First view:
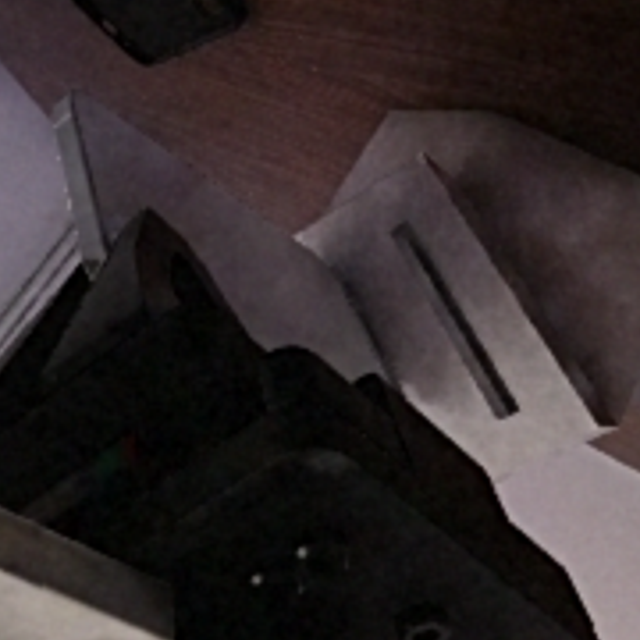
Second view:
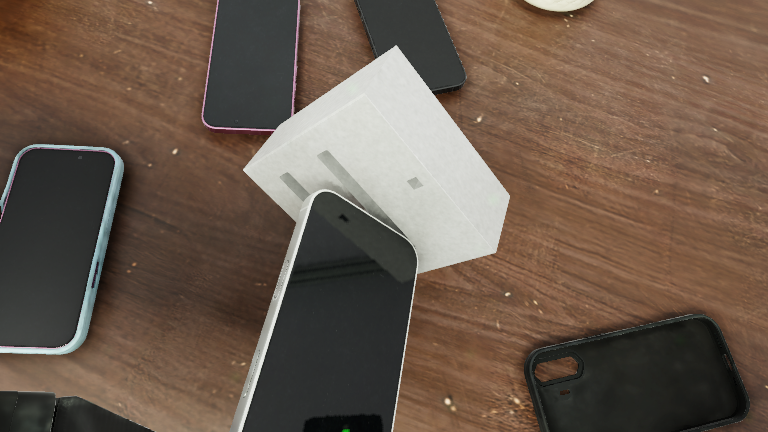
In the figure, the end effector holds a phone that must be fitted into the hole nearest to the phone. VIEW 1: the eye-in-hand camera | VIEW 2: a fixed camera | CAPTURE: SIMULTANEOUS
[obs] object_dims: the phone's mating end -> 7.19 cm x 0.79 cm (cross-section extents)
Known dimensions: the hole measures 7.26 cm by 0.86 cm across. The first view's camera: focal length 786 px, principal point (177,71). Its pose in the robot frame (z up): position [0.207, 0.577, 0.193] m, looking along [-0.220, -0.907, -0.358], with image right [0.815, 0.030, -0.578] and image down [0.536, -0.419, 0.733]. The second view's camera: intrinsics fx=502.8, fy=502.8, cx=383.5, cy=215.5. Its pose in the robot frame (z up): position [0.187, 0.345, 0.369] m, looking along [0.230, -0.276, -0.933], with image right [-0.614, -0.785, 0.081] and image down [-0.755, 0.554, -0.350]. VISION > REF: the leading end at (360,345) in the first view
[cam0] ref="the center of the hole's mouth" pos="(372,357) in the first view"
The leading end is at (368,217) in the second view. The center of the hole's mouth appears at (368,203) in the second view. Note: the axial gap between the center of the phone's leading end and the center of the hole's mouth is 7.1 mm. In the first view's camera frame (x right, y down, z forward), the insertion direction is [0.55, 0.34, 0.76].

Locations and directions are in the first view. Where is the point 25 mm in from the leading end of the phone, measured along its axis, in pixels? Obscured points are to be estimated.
(325,324)
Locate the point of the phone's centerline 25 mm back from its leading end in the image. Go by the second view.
(358,259)
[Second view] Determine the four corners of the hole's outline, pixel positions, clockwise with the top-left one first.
(316,155), (327,149), (416,246), (404,250)
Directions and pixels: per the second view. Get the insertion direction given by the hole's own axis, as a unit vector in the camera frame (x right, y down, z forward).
[0.33, -0.68, 0.65]
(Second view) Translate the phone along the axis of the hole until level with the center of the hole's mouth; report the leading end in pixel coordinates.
(373,208)
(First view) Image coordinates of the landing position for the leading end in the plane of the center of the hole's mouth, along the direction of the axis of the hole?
(367,347)
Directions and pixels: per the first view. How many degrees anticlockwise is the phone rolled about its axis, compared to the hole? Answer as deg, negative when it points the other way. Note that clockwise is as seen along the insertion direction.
4
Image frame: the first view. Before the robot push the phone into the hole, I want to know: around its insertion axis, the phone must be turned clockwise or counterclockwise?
Clockwise
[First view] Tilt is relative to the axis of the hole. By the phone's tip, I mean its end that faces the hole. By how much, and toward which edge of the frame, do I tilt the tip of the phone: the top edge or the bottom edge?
11° toward the top edge
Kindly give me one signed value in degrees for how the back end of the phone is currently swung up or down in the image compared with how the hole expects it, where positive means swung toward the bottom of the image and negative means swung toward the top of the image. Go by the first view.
-11°
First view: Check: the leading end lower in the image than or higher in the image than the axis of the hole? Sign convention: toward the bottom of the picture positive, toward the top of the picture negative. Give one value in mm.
-3.1
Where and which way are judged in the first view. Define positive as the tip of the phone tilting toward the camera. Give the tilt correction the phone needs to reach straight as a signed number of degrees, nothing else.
-8
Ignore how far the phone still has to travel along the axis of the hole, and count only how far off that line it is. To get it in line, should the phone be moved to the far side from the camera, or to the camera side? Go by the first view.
To the camera side, 2.4 mm.
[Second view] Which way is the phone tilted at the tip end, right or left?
Left
